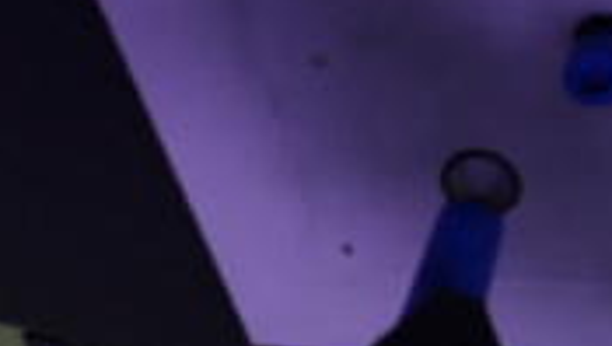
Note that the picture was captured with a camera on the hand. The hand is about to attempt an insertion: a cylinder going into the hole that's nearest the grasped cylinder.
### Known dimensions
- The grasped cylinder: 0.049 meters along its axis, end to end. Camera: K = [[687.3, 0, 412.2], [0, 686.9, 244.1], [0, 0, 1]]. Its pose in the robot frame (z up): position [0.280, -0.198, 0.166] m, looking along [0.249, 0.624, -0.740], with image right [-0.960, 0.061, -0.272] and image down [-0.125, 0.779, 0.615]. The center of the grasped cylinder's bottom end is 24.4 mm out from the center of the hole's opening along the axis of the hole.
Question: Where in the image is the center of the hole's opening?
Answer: (480, 185)

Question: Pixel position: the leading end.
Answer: (470, 225)

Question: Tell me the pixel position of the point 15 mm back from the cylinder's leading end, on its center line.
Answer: (457, 267)

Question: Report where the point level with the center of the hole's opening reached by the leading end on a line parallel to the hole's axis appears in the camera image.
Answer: (489, 169)

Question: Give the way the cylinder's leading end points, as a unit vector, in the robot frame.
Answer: [0.02, -0.02, -1.00]

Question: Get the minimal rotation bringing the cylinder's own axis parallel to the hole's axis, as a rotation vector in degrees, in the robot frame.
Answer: [1, 1, 0]

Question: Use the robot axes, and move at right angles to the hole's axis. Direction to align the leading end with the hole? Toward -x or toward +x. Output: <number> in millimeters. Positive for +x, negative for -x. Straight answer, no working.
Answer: 2

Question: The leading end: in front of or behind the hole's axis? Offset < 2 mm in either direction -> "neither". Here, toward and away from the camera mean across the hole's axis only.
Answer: In front

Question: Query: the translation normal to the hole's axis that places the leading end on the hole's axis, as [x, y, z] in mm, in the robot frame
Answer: [2.5, 5.3, 0.0]

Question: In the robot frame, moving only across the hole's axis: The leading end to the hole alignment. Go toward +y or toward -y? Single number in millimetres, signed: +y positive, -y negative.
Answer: 5

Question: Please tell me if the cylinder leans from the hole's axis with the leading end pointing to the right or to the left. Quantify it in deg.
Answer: 1 deg left

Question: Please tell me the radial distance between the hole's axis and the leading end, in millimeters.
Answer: 6
